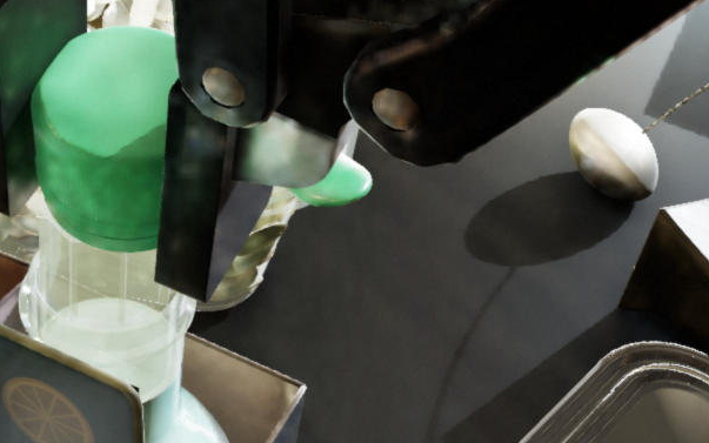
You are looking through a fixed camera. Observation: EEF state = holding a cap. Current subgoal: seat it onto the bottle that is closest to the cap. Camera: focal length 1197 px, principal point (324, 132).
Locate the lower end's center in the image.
(130, 179)
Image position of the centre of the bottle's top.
(110, 200)
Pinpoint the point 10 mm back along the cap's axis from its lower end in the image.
(129, 136)
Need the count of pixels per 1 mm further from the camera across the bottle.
4.6
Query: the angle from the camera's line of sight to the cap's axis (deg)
35.5
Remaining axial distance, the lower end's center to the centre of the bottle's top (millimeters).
3.8 mm
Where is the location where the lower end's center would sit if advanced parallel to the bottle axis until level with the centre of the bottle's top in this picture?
(130, 199)
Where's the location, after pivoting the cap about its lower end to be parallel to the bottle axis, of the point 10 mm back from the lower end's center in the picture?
(132, 124)
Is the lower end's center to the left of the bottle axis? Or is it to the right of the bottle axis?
right
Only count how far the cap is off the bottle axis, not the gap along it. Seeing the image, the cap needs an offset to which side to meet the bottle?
The left
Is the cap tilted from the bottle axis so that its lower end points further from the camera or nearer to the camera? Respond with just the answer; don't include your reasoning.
further
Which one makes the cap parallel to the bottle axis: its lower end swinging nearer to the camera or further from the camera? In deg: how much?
14.2 degrees nearer
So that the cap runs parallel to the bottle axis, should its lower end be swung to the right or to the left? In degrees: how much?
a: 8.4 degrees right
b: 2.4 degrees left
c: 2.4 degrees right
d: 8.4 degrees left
b
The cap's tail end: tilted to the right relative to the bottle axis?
no
